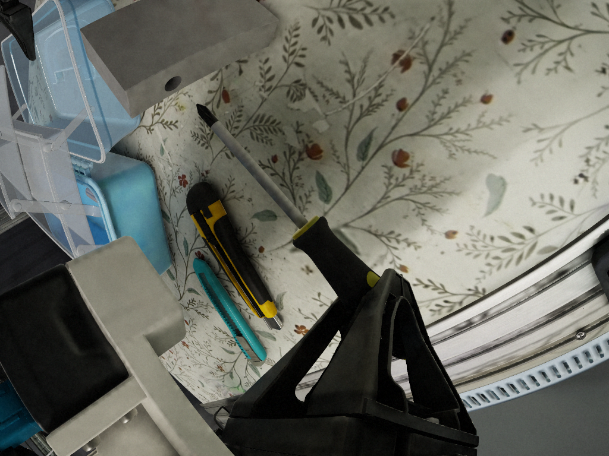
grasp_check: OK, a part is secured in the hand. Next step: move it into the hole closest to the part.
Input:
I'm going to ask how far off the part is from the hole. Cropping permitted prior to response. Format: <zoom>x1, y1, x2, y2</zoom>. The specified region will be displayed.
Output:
<zoom>150, 30, 280, 160</zoom>
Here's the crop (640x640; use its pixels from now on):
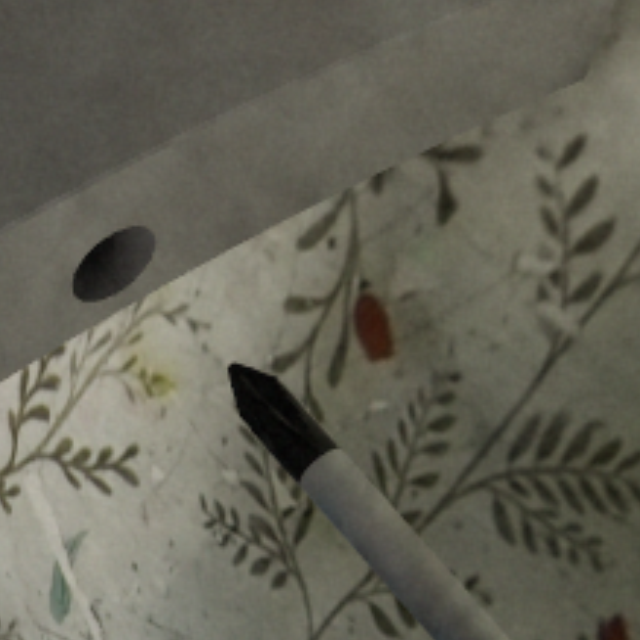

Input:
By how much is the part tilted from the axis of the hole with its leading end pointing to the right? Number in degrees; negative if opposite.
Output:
0

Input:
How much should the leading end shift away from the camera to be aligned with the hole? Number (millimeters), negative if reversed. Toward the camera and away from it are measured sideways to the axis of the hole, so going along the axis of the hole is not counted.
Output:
8.2

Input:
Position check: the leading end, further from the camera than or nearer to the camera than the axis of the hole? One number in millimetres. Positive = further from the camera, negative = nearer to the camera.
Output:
-8.2
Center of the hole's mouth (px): [114, 264]
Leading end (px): [231, 366]
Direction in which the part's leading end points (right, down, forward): [-0.66, -0.75, -0.07]
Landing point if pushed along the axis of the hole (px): [103, 219]
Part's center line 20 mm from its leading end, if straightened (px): [355, 507]
